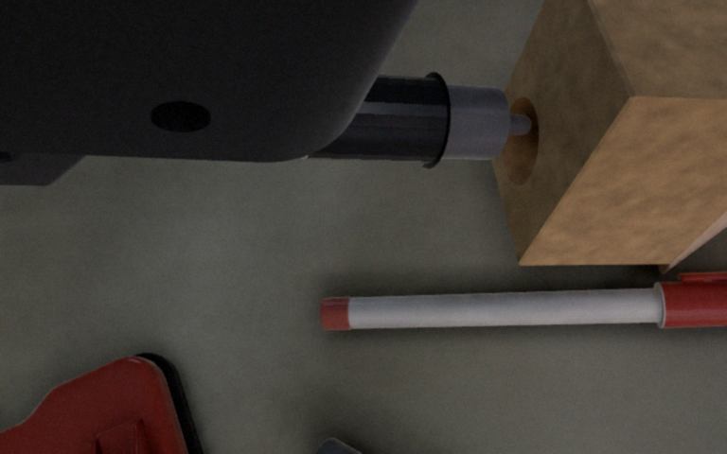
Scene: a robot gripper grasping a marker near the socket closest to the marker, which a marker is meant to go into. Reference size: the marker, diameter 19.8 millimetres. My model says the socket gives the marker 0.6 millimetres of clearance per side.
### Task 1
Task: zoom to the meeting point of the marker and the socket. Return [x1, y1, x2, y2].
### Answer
[290, 0, 710, 420]
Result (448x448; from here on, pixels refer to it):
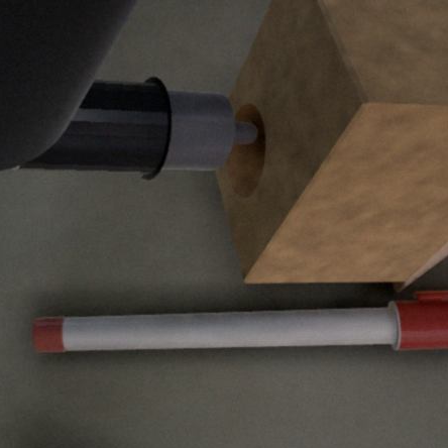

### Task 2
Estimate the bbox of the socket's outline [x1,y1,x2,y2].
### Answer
[226, 103, 265, 198]

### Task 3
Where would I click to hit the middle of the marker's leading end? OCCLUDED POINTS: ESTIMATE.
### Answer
(255,133)

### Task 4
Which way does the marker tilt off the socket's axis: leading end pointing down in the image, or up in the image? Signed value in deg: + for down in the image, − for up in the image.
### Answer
1

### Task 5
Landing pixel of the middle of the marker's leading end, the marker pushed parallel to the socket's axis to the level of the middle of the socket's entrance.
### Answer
(267,134)

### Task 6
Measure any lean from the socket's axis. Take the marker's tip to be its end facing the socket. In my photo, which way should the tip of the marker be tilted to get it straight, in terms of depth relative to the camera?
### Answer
Toward the camera

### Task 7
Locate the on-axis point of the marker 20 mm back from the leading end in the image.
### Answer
(167,129)

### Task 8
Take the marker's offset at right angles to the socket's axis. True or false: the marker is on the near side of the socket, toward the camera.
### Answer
True

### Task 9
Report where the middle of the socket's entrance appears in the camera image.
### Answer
(245,151)

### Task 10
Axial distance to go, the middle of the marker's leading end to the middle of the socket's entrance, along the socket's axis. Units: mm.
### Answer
2.5 mm
